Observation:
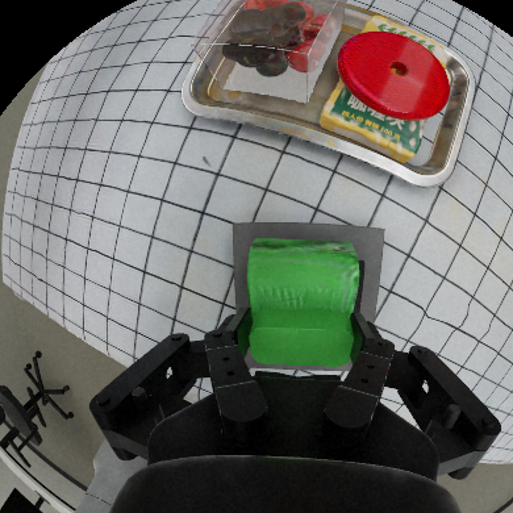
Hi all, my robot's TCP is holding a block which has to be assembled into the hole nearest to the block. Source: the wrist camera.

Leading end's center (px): (301, 280)
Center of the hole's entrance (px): (318, 300)
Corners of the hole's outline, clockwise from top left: (274, 256), (365, 260), (356, 340), (275, 337)
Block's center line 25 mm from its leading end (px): (300, 298)
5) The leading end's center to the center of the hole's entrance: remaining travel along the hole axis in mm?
Hard to tell at this size: roughly 7 to 27 mm. A closer look would settle it.
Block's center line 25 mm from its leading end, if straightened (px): (300, 290)
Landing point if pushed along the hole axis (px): (301, 277)
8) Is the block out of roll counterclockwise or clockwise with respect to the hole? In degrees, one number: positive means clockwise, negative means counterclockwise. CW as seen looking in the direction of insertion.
0
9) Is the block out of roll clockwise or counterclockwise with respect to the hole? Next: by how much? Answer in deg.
0°
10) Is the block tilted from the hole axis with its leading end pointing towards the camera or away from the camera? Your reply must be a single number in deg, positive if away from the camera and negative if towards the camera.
-13
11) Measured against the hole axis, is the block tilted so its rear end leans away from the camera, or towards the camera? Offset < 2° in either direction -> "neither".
Away
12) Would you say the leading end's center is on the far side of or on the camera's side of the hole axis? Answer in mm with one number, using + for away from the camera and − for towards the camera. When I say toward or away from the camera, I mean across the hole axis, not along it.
-20.0
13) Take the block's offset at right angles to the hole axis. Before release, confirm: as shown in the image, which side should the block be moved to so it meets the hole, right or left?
Right
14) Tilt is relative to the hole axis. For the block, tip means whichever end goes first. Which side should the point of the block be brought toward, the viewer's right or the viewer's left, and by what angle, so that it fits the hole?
The viewer's left, 2°
